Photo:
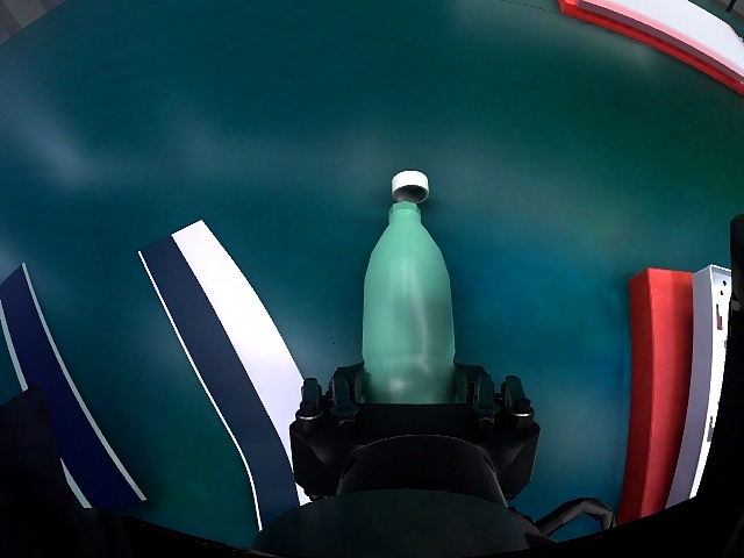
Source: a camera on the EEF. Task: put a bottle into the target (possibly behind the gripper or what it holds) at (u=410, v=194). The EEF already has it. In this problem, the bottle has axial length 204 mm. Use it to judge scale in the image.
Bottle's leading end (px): [404, 211]
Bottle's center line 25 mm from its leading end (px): [405, 236]
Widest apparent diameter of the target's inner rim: 31 px
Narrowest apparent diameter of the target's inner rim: 17 px
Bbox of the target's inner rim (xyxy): [395, 186, 426, 203]
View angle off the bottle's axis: 51.0°
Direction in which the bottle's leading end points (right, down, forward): [0.02, -0.88, 0.47]
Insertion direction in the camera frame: [0.00, -0.94, 0.33]
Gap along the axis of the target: 18.4 mm
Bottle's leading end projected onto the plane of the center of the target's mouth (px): [403, 192]
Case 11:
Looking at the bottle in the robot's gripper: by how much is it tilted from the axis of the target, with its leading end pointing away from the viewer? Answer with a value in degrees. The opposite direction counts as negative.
+8.7
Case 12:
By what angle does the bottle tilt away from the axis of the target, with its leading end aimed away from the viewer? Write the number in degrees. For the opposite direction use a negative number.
+8.7
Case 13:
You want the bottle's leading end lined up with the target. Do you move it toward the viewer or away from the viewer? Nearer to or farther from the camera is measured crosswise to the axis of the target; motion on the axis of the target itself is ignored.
Away
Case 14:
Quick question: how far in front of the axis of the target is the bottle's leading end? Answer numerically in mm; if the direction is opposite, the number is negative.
+4.9
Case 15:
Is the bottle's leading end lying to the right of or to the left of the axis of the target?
Left
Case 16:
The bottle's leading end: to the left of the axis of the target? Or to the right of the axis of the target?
Left
